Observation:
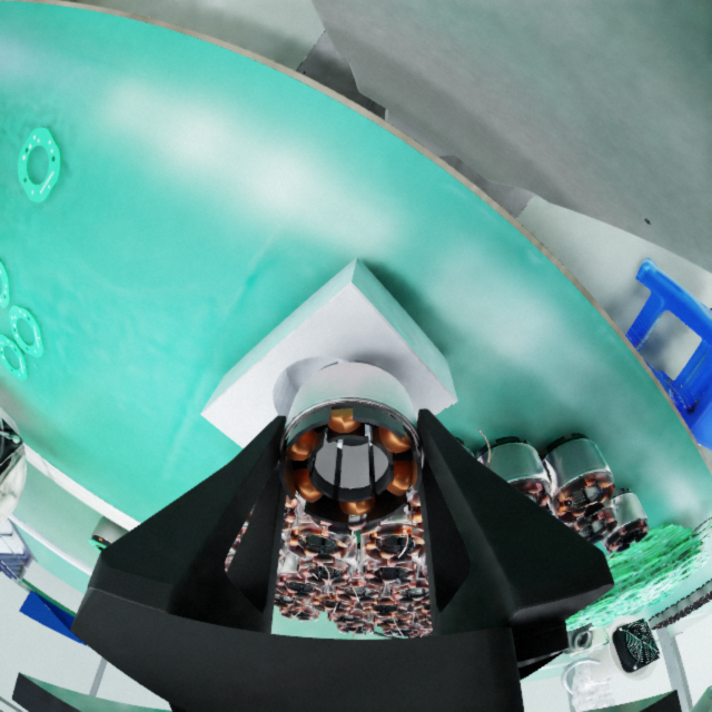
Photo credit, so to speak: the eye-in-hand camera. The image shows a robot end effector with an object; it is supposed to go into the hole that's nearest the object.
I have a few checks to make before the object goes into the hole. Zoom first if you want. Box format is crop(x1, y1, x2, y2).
crop(220, 250, 480, 510)
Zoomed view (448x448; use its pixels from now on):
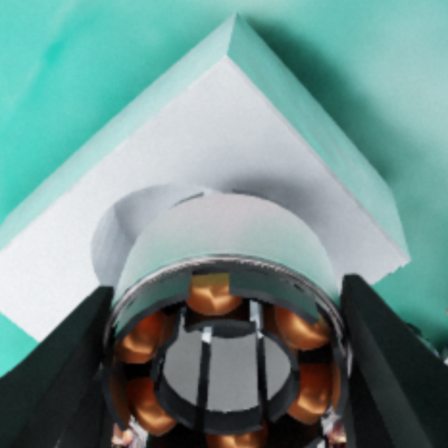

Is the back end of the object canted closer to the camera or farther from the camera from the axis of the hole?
closer

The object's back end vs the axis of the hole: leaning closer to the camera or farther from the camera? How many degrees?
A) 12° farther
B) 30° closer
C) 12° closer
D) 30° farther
C

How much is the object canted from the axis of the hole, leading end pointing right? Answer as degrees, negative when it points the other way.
-1

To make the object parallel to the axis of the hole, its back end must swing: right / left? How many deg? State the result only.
left, 1°

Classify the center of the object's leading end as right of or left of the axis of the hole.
right

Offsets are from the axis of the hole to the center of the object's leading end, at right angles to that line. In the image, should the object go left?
Yes

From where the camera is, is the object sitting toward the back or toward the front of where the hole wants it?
front
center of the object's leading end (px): [228, 275]
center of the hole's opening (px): [184, 266]
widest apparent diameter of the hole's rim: 192 px
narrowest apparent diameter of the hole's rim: 148 px
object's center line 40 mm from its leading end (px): [224, 389]
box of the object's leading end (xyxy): [137, 189, 320, 349]
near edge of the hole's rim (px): [195, 184]
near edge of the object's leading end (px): [243, 189]
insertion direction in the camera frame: [0.06, -0.51, 0.85]
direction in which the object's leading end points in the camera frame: [0.01, -0.34, 0.94]
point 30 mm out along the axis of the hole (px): [165, 357]
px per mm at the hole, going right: 4.1
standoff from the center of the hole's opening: 9.5 mm
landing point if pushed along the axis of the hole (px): [231, 249]
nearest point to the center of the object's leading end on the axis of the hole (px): [178, 292]
